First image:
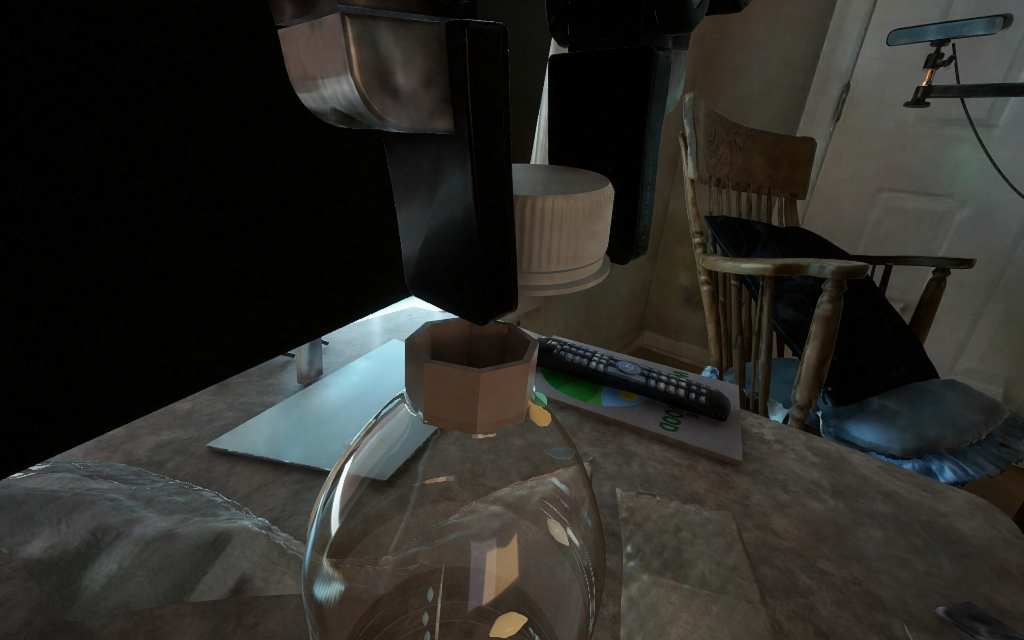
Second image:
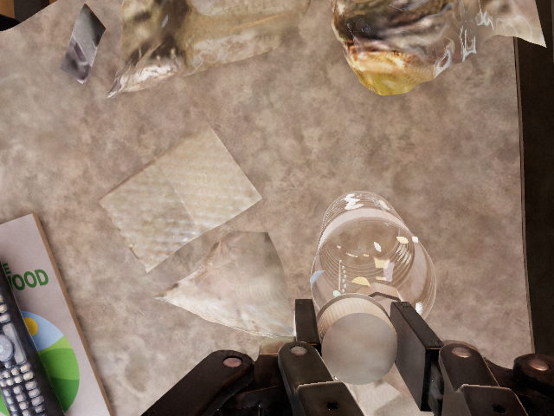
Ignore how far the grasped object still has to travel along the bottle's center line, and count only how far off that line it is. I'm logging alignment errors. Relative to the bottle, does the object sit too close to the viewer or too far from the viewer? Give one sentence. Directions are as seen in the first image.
It sits too far from the viewer.
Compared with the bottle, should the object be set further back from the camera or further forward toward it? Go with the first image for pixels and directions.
Further forward
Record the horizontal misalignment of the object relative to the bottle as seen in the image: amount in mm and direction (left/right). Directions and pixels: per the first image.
8.7 mm right
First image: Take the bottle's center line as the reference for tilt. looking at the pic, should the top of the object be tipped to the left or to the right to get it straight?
right
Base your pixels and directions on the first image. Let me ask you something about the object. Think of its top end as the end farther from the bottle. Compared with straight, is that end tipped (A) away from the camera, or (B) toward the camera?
B
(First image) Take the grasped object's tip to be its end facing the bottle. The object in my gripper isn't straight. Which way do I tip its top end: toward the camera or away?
Away from the camera.
